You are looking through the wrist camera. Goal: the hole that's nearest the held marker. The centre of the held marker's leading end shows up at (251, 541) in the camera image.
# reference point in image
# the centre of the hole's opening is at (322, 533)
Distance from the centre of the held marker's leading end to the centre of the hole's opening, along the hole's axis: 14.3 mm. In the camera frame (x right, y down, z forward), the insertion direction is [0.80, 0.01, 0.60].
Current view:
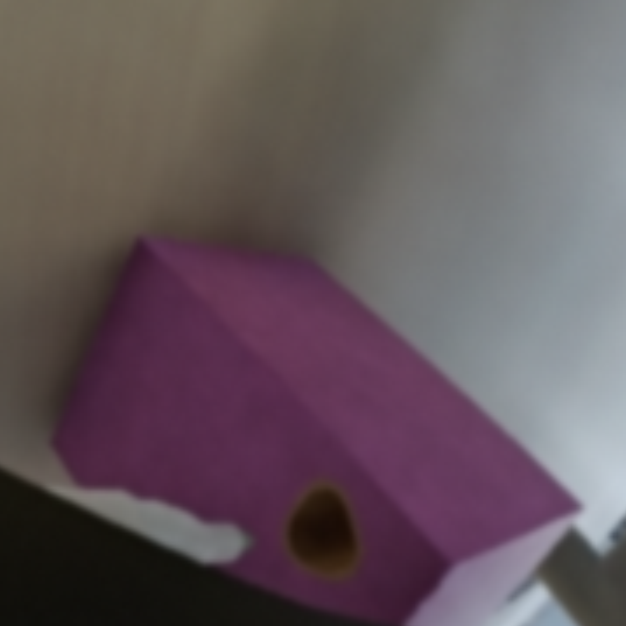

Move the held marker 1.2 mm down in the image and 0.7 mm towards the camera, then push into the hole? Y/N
No. Swing the held marker's back end 6 degrees down in the image and 8 degrees away from the camera, pivoting on its leading end. Then make that move, and push it straight in.
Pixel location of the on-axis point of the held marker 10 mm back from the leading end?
(203, 543)
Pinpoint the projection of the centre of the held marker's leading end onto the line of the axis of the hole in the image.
(256, 548)
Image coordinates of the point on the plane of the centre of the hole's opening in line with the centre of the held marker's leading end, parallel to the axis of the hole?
(316, 526)
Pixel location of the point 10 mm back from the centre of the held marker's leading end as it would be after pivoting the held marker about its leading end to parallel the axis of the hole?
(197, 552)
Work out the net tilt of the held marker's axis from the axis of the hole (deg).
10 degrees
